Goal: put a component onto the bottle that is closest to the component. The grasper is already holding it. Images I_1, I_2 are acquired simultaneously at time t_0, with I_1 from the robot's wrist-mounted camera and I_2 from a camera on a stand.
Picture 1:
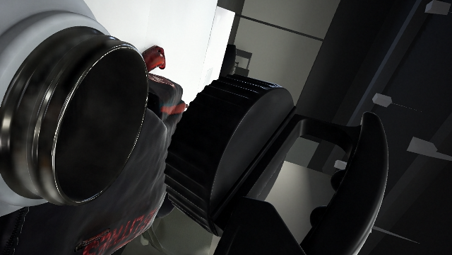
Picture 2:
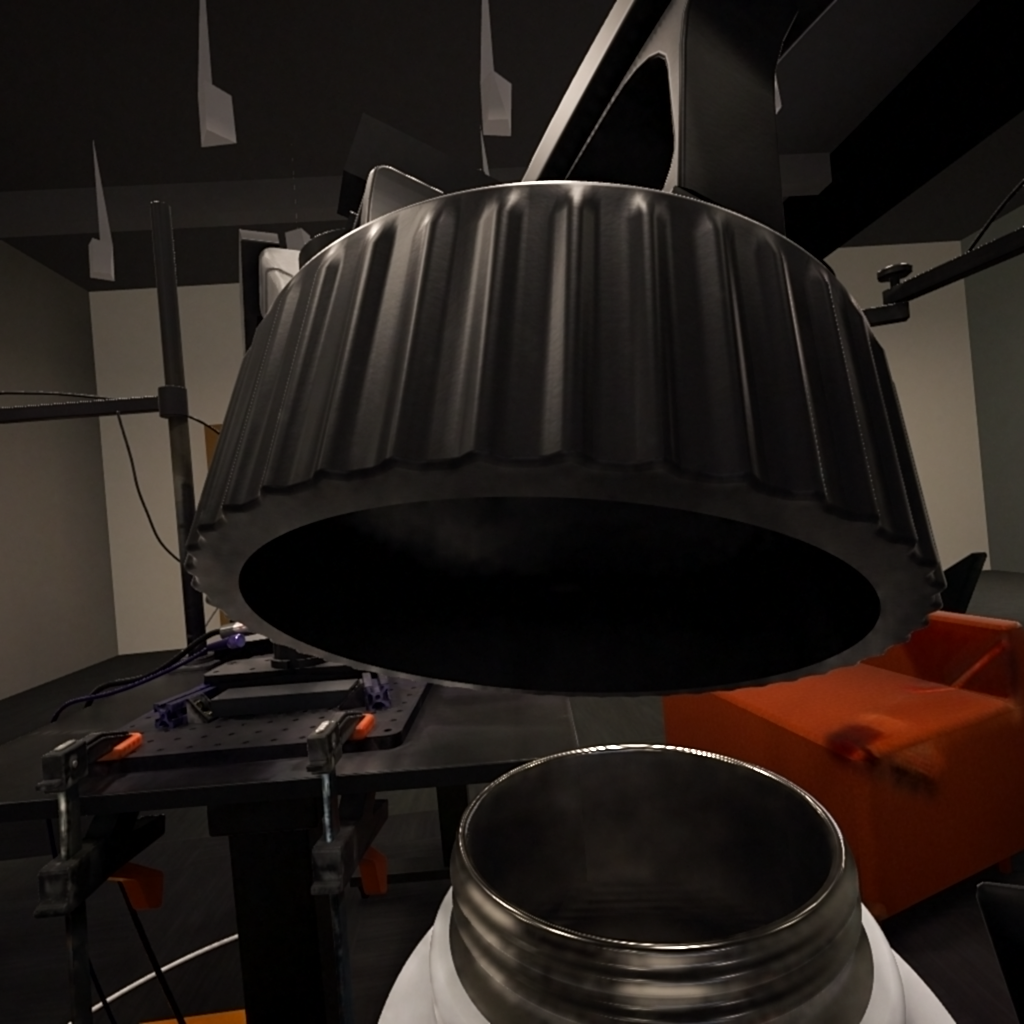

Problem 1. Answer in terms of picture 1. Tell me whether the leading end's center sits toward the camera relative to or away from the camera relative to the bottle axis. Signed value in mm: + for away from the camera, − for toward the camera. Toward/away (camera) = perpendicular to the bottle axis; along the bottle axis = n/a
34.1
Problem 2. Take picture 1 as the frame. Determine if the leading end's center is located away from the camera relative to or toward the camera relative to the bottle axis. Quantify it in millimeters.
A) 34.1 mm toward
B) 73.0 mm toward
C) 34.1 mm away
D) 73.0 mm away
C
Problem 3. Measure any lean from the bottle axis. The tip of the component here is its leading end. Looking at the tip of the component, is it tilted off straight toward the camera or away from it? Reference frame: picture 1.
Away
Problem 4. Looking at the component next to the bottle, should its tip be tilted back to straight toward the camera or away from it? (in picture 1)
Its tip should be tilted back toward the camera.
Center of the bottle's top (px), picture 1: (113, 125)
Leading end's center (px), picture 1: (218, 144)
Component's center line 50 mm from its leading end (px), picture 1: (319, 192)
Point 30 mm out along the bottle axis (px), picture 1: (193, 150)
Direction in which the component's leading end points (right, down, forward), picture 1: [-0.80, -0.33, 0.50]
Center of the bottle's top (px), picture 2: (638, 814)
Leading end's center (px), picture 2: (547, 636)
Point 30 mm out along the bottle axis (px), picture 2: (623, 623)
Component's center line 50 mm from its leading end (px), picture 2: (559, 290)
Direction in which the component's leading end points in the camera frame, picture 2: [-0.06, 0.89, -0.46]
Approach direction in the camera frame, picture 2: [0.08, 1.00, -0.01]
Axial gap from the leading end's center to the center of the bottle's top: 35.4 mm
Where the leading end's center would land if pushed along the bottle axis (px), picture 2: (573, 981)
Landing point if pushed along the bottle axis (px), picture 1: (148, 122)
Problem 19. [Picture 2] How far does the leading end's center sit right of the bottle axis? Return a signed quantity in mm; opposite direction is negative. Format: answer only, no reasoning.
-9.5
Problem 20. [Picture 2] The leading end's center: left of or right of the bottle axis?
Left
